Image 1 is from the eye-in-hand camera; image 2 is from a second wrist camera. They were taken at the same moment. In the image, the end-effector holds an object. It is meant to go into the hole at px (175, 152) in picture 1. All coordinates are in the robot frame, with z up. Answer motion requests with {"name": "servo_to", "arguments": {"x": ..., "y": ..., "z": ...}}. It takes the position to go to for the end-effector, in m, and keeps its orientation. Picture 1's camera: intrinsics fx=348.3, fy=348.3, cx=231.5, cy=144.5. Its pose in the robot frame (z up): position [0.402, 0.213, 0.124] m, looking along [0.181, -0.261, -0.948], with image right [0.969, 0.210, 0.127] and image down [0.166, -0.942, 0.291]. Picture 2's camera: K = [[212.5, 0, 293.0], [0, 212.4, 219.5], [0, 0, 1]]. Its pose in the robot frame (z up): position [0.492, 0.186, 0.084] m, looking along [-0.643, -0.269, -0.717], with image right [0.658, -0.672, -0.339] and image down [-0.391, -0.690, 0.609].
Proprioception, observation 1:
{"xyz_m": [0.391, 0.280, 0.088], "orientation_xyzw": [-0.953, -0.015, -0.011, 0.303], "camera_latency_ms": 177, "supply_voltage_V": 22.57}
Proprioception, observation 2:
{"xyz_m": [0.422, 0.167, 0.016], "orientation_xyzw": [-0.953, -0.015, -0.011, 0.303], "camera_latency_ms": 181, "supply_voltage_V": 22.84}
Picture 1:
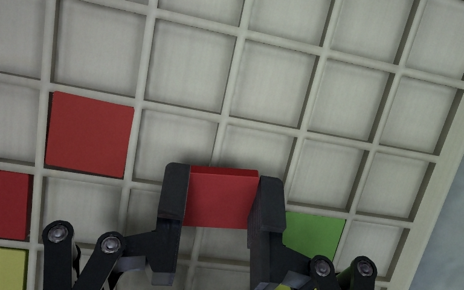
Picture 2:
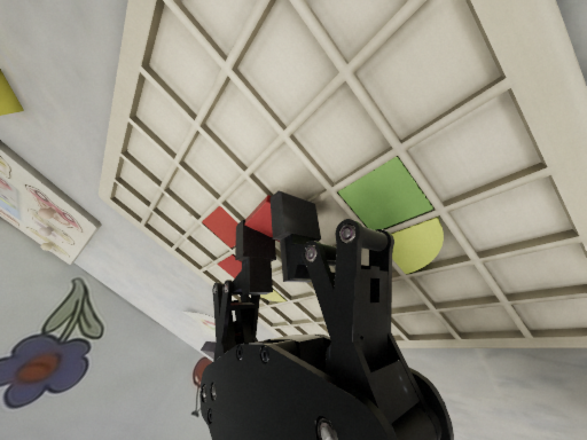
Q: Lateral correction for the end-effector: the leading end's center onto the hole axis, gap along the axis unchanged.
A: {"name": "servo_to", "arguments": {"x": 0.405, "y": 0.178, "z": 0.016}}
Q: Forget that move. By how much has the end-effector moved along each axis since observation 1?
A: [0.031, -0.113, -0.072]
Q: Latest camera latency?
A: 181 ms
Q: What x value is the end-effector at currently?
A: 0.422 m
